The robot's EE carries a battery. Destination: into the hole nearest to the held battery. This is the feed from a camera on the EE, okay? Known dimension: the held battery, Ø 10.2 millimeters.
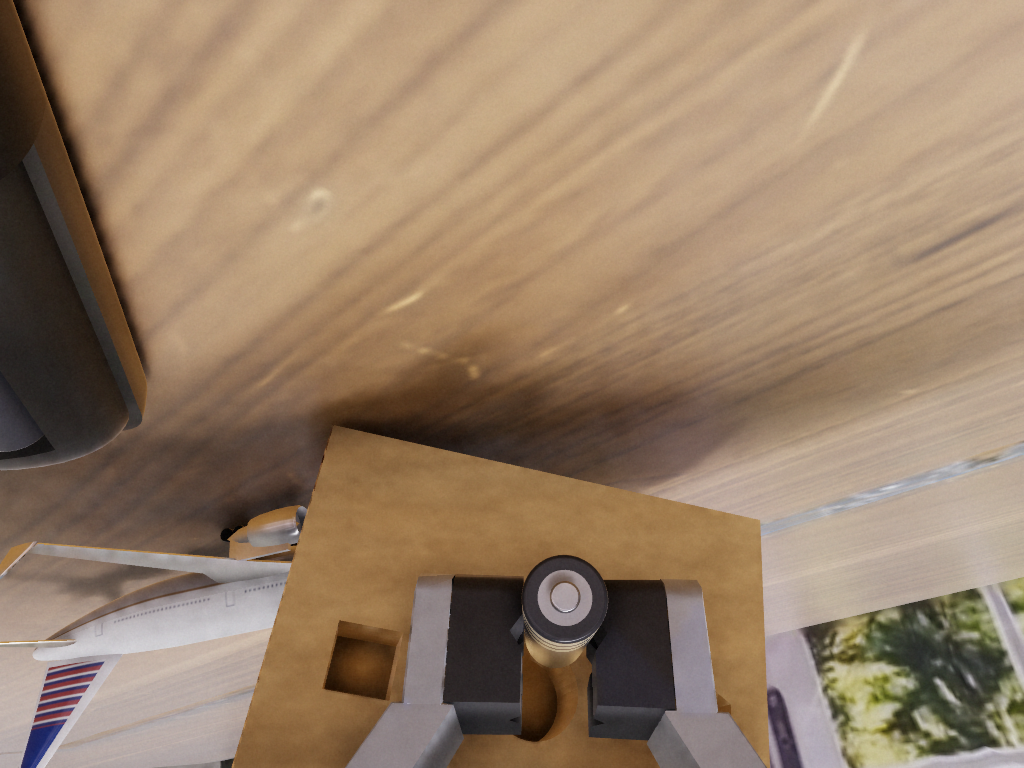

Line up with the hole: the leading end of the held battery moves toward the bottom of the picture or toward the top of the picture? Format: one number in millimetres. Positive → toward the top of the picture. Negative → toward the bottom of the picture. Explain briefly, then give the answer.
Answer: Leading end at (555, 636), hole at (534, 691)
Gap along the axis ≈ 10.0 mm
Pushed straight in, it lands at (540, 647)
Its miss has a component of 44.2 px toward the top of the picture
Scale that way ≈ 5.92 px/mm
Offset = 44.2 / 5.92 = 7.5 mm
So: -7.5
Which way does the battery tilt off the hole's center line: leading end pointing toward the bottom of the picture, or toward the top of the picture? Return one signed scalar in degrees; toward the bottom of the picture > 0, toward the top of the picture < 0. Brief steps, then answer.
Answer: Leading end at (555, 636)
30 mm back along its center line: (560, 612)
If it were straight, that would be at (614, 592)
The difference has a component of 21.4 px toward the bottom of the picture
At about 7.52 px/mm, that's 21.4 / 7.52 = 2.8 mm
Its rear end leans asin(2.8 / 30) = 5° that way, so its leading end points toward the top of the picture
So: -5
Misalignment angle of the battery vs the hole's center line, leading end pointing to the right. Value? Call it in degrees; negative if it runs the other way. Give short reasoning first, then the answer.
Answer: Leading end at (555, 636)
30 mm back along its center line: (560, 612)
If it were straight, that would be at (614, 592)
The difference has a component of 52.6 px to the left
At about 7.1 px/mm, that's 52.6 / 7.1 = 7.4 mm
Its rear end leans asin(7.4 / 30) = 14° that way, so its leading end points to the right
So: 14
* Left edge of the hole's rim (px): (489, 689)
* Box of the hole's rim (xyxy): [489, 644, 578, 741]
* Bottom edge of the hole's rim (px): (535, 741)
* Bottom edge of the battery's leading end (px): (555, 668)
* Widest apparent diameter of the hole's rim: 98 px
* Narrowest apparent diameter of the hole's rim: 88 px
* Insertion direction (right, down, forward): [-0.22, 0.48, 0.85]
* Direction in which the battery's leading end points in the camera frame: [0.03, 0.41, 0.91]
